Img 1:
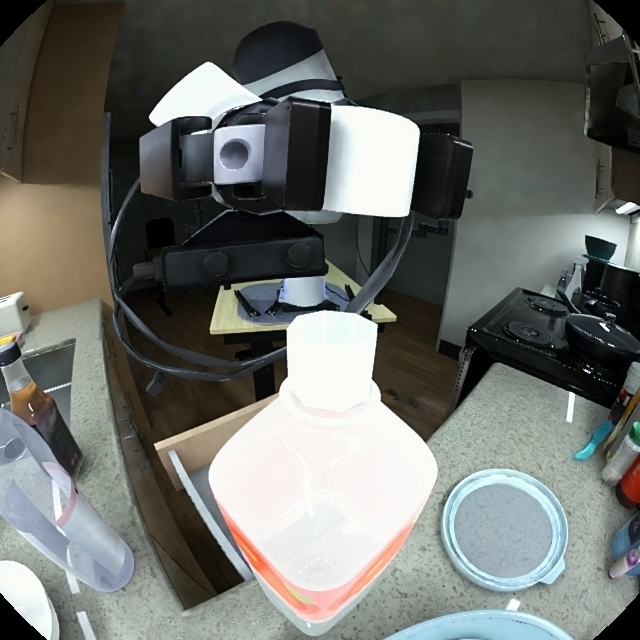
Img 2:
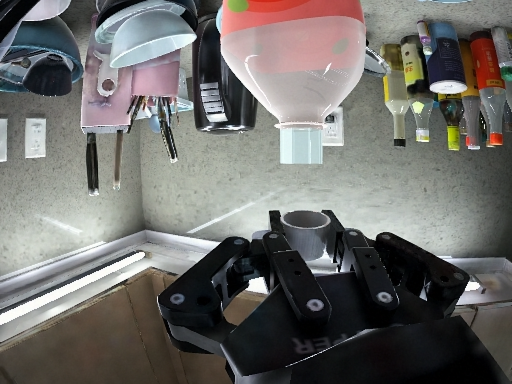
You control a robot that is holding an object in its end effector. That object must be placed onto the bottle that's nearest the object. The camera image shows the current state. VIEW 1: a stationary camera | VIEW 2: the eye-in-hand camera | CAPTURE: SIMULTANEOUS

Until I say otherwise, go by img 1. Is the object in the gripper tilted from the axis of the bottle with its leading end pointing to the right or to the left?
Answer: Left
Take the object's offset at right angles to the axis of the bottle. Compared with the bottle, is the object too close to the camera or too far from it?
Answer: Too far
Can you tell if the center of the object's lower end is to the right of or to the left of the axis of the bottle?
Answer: Right
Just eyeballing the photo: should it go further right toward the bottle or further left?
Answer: It should go further left.
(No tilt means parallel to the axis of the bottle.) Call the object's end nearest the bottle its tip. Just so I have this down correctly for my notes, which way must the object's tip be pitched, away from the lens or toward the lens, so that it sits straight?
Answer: Toward
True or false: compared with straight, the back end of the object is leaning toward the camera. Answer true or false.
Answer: true
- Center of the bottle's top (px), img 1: [333, 327]
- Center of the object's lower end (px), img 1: [348, 205]
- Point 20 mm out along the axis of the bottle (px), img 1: [336, 258]
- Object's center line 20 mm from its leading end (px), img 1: [355, 132]
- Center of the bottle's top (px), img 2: [301, 163]
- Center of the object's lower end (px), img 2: [305, 218]
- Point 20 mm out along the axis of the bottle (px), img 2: [300, 195]
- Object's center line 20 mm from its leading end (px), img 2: [303, 245]
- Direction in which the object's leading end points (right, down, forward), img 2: [-0.01, -0.96, -0.29]
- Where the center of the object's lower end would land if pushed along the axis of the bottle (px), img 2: [306, 163]
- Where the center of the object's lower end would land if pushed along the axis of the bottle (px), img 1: [342, 324]
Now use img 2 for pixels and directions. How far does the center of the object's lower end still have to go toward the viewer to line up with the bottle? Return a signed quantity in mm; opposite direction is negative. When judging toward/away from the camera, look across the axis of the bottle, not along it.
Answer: 0
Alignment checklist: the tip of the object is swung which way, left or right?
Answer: right
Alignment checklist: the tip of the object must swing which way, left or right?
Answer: left
